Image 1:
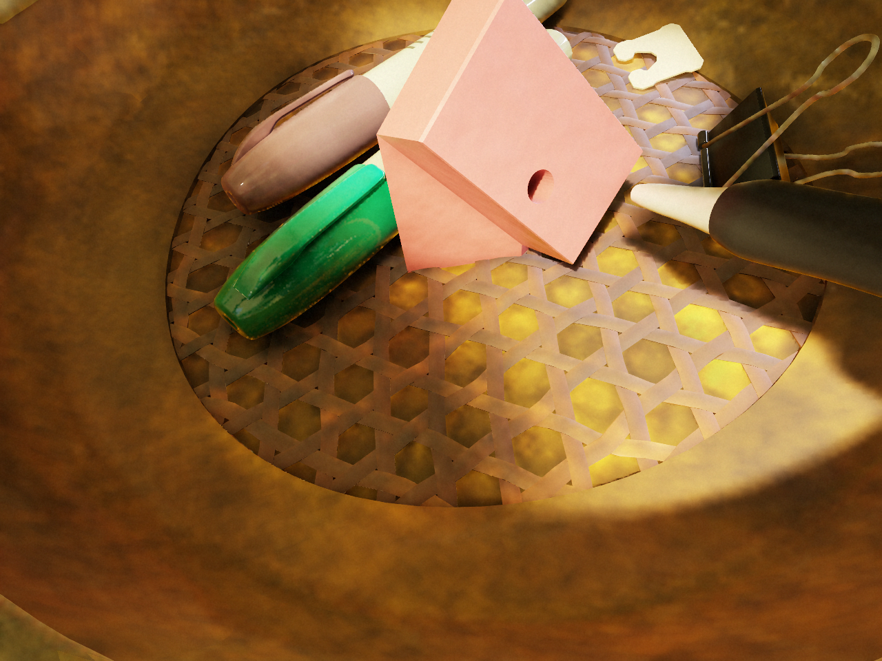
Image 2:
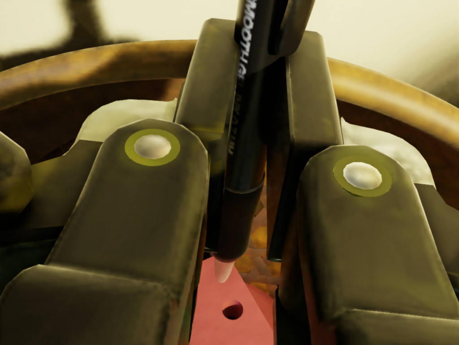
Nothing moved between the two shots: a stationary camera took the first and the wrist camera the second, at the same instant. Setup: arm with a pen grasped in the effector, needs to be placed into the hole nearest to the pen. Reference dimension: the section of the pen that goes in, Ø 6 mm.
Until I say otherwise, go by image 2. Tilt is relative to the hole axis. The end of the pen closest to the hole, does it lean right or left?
It leans left.
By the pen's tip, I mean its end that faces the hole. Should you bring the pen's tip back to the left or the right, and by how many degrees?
The right, 1.9°
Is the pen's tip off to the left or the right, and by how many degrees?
The left, 1.9°
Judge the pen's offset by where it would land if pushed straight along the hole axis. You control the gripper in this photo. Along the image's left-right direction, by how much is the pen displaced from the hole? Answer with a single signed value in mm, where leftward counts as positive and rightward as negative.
+5 mm
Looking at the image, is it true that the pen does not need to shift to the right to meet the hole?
No
